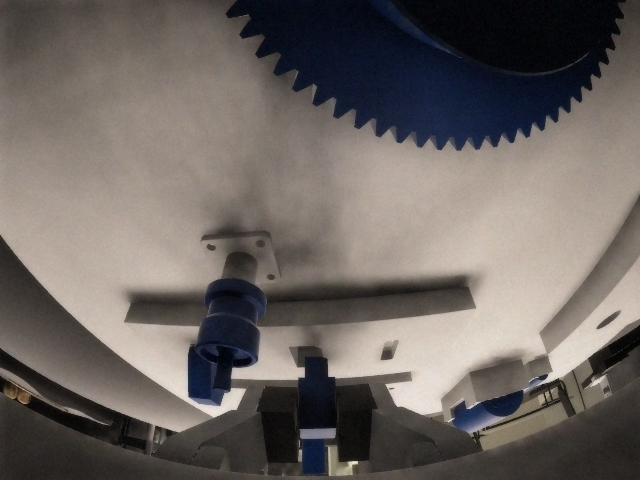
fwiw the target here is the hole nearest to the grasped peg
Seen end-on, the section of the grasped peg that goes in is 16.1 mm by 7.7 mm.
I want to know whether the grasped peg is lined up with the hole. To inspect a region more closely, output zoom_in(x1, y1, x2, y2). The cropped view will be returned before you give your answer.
zoom_in(240, 320, 400, 480)
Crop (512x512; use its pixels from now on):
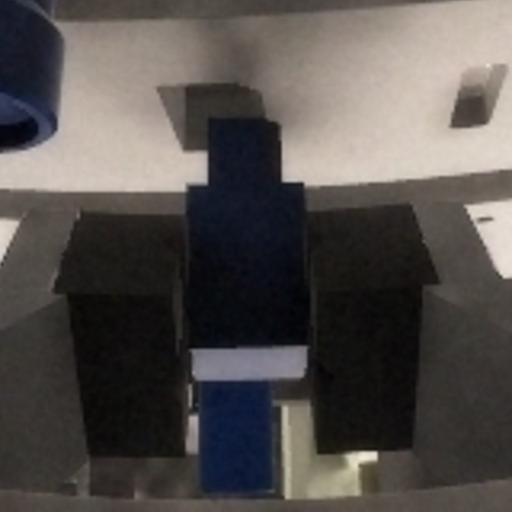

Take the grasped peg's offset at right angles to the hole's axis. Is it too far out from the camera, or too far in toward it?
Too far out from the camera, 2.8 mm.

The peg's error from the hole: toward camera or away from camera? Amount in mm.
Away from camera, 2.8 mm.
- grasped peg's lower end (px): (244, 146)
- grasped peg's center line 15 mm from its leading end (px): (247, 272)

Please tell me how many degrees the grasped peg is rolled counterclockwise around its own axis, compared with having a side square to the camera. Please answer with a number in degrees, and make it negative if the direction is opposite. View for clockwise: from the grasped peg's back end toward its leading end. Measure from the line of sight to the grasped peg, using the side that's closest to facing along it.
-0.1
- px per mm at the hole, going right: 9.1

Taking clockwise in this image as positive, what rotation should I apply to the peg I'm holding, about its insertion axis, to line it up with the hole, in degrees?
-4.7°

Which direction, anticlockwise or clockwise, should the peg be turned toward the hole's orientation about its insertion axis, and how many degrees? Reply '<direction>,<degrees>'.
anticlockwise,4.7

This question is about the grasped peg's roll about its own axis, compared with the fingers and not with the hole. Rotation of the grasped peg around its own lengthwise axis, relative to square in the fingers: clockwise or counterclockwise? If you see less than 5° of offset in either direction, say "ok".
ok
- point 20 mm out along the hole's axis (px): (217, 295)

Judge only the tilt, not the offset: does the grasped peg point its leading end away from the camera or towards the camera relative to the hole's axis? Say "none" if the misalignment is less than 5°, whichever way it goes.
none

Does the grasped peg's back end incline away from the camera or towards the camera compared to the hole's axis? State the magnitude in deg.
1.9° towards
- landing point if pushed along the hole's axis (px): (244, 130)

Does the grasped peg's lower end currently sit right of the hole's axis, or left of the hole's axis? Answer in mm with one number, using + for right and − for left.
3.0

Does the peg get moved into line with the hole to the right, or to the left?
left
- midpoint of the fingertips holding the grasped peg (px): (247, 267)
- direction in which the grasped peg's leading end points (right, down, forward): [-0.02, -0.68, 0.73]
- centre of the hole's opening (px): (217, 121)
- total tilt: 2.0°
